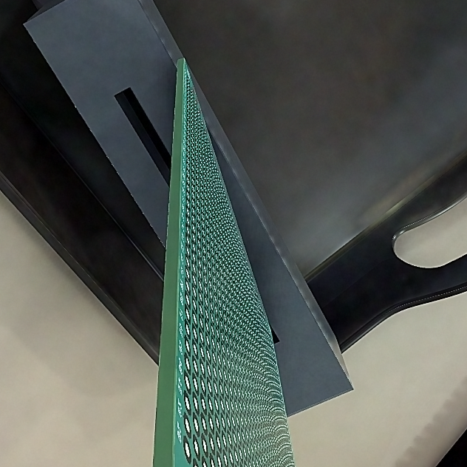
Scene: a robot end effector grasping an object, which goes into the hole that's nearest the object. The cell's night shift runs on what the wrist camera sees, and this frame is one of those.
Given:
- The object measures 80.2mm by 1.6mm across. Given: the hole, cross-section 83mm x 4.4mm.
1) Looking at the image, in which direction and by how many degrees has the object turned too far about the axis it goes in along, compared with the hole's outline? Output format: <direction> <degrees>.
clockwise 11
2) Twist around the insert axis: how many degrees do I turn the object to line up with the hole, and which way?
11°, counterclockwise
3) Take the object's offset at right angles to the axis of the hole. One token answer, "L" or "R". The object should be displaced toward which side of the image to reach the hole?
L
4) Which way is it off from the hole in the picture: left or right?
Right
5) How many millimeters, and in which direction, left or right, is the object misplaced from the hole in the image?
6.8 mm, right
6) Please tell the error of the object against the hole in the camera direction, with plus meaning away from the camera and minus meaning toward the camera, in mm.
-5.4 mm
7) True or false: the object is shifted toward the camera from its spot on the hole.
True
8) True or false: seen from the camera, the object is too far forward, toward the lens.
True
